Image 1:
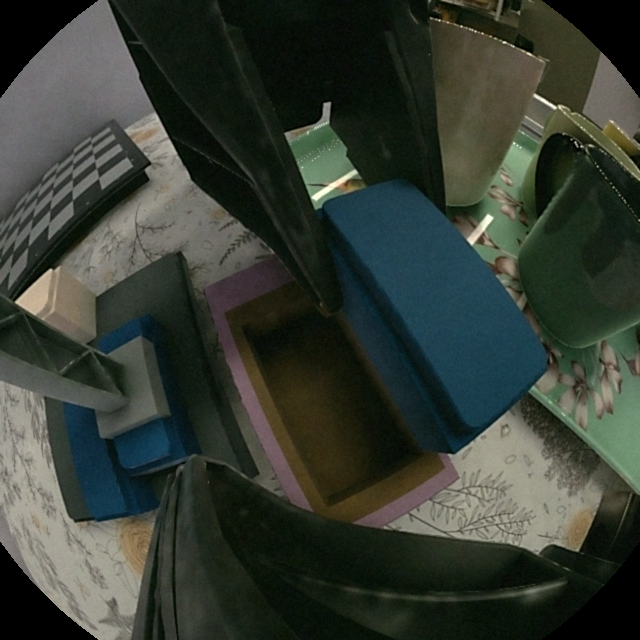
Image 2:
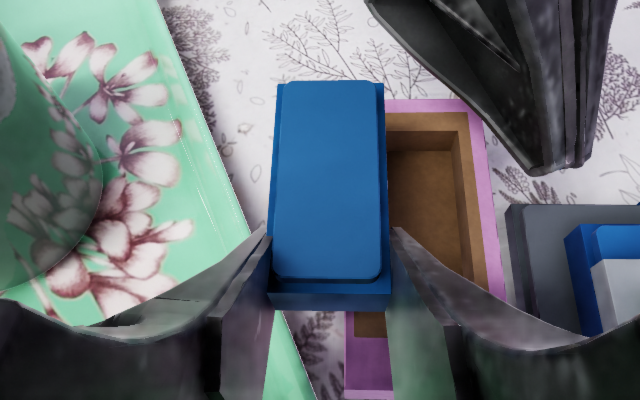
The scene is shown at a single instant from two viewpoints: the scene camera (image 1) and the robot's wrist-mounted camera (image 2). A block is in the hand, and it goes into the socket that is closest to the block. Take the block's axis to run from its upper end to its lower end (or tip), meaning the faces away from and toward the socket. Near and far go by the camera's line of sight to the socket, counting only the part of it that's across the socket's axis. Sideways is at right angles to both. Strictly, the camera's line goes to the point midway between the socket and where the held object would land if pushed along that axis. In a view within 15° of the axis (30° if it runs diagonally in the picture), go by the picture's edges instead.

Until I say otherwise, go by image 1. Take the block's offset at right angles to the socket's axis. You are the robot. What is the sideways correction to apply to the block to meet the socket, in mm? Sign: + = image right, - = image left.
-11.7 mm
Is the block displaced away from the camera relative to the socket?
Yes
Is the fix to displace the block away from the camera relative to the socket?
No
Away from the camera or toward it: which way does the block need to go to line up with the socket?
toward
